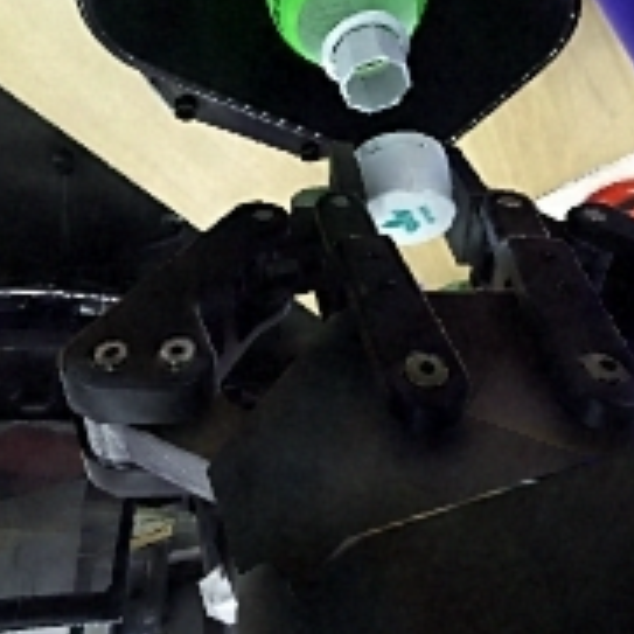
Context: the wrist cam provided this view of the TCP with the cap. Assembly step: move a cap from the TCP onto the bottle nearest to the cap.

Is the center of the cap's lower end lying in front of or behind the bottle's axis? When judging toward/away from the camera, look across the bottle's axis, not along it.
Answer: Behind
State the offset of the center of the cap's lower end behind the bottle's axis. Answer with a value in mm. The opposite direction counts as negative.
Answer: 5.2
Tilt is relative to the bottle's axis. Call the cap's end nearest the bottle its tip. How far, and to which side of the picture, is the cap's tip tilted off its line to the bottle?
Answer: 6° to the right
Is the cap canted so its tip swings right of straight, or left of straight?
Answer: Right
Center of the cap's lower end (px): (396, 163)
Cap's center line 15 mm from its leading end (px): (402, 203)
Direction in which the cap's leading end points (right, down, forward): [-0.02, -0.80, 0.60]
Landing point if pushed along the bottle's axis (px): (377, 97)
